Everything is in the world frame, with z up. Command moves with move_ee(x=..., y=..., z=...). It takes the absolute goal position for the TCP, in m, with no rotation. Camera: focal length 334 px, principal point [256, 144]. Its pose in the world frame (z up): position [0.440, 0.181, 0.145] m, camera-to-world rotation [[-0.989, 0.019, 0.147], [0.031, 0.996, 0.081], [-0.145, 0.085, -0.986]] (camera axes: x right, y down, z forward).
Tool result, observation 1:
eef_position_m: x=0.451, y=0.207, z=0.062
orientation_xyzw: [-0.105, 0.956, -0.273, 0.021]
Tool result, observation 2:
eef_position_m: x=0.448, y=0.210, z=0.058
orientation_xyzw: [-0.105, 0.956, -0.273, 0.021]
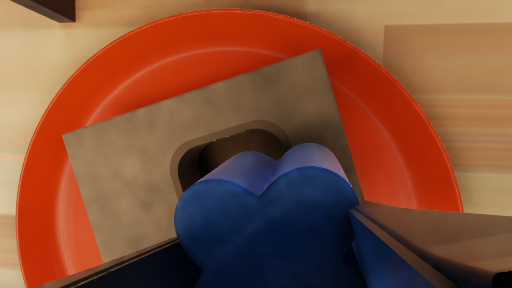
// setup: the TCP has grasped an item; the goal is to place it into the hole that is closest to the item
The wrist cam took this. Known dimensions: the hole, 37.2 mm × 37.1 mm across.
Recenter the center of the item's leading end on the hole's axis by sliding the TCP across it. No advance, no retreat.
move_ee(x=0.463, y=0.207, z=0.058)
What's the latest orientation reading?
[-0.105, 0.956, -0.273, 0.021]
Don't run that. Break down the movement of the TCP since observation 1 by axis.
x=-0.003, y=0.003, z=-0.004
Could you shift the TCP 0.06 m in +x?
move_ee(x=0.508, y=0.210, z=0.058)
